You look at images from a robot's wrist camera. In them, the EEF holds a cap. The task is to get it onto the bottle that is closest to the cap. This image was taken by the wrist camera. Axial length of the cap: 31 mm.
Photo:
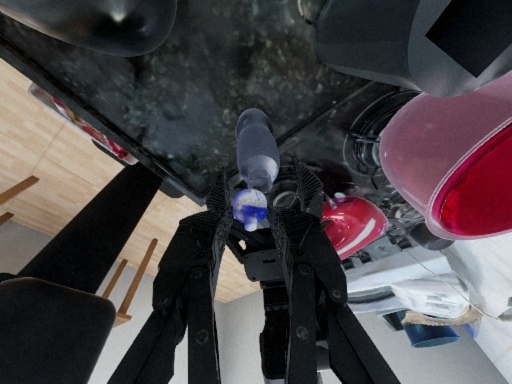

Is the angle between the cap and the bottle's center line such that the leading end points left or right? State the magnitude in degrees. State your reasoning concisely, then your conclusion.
Leading end at [250, 201]
30 mm back along its center line: [250, 226]
If it were straight, that would be at [251, 226]
The difference has a component of 0.5 px left
At about 1.28 px/mm, that's 0.5 / 1.28 = 0.4 mm
Its rear end leans asin(0.4 / 30) = 1° that way, so its leading end points right
Final answer: right, 1 deg

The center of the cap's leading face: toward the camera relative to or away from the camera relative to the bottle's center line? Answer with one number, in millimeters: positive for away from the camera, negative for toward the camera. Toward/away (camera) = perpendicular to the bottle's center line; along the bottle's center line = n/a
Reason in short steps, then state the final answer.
Leading end at [250, 201], bottle at [259, 185]
Gap along the axis ≈ 18.3 mm
Pushed straight on, it lands at [249, 189]
Its miss has a component of 3.0 px away from the camera
Scale that way ≈ 0.8 px/mm
Offset = 3.0 / 0.8 = 3.8 mm
Final answer: 3.8
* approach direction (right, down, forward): [-0.06, -0.63, 0.78]
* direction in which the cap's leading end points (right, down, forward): [-0.04, -0.61, 0.79]
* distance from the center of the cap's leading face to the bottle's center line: 11.2 mm
